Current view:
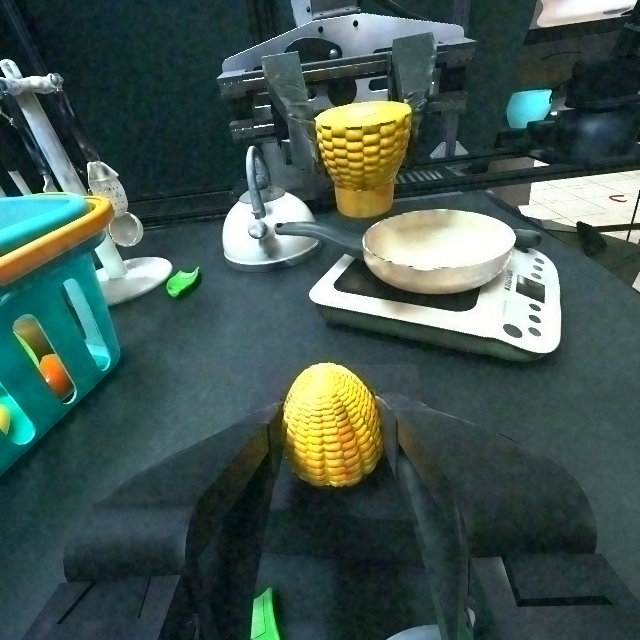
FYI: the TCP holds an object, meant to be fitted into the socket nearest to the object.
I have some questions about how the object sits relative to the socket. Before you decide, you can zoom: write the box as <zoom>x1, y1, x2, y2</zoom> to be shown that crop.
<zoom>150, 280, 440, 570</zoom>
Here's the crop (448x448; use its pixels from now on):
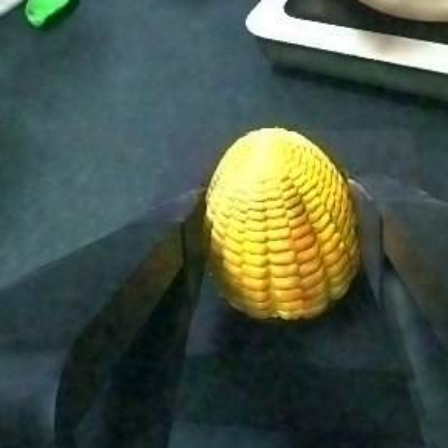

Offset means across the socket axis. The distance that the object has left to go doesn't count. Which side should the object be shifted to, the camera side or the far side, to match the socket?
The far side, 8.9 mm.

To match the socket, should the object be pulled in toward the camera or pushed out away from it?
Pushed out

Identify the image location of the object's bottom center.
(283, 246)

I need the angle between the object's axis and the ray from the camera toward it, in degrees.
33

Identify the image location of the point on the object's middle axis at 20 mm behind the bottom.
(275, 197)

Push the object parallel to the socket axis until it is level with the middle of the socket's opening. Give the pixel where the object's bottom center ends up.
(288, 279)

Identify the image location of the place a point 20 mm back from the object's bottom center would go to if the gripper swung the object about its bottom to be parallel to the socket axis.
(275, 195)

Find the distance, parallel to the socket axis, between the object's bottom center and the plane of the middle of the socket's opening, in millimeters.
15.8 mm

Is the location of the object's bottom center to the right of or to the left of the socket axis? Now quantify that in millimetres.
0.1 mm right

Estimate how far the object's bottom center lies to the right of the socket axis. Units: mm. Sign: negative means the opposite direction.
0.1

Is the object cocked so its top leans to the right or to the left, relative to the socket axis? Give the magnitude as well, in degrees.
0 deg

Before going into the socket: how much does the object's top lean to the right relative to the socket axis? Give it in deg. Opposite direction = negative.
0

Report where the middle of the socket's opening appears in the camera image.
(283, 251)

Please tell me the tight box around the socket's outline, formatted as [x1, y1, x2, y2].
[211, 193, 357, 324]

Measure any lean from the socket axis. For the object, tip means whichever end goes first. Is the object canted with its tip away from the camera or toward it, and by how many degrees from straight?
Tip away from the camera, 2°

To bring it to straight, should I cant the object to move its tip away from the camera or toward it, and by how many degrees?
Tip toward the camera, 2°

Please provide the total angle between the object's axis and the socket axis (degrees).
2
